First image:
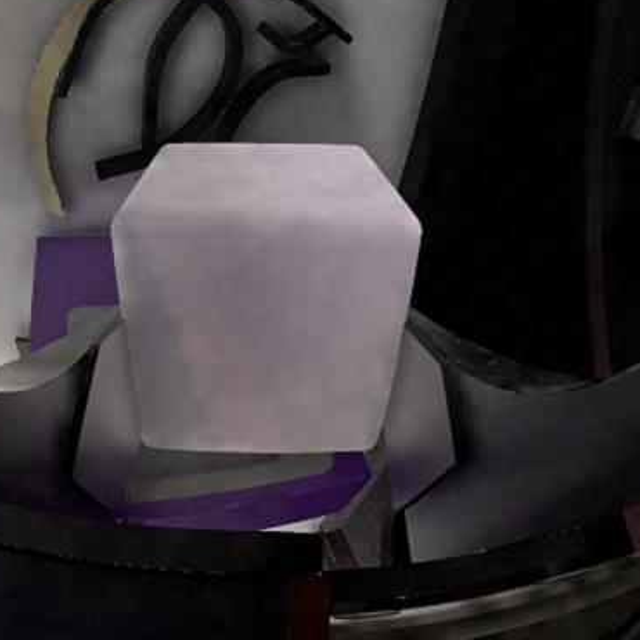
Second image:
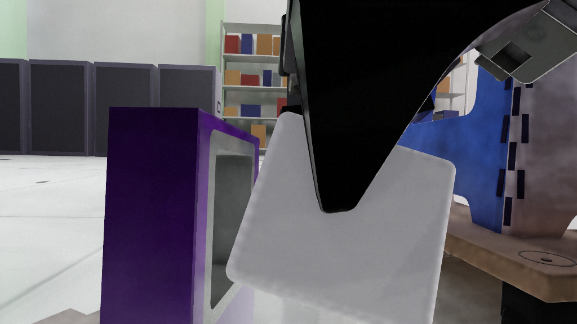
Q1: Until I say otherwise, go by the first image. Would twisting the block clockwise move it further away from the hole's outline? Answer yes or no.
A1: Yes
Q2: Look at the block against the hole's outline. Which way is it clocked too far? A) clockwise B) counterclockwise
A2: A
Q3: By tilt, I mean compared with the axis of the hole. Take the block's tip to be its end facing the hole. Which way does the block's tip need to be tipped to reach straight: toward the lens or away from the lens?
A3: Away from the lens, by 13°.
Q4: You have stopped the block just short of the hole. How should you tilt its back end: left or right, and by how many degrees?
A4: Right, 10°
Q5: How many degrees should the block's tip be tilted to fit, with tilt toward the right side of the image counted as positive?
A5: -10°
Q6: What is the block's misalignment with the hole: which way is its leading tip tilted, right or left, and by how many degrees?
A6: Right, 10 degrees
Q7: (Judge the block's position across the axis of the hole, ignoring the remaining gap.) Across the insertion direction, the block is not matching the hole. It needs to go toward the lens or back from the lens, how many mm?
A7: Back from the lens, 2 mm.
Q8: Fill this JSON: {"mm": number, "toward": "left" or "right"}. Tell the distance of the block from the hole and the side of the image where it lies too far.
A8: {"mm": 24, "toward": "right"}
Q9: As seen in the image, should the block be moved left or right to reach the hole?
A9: Left
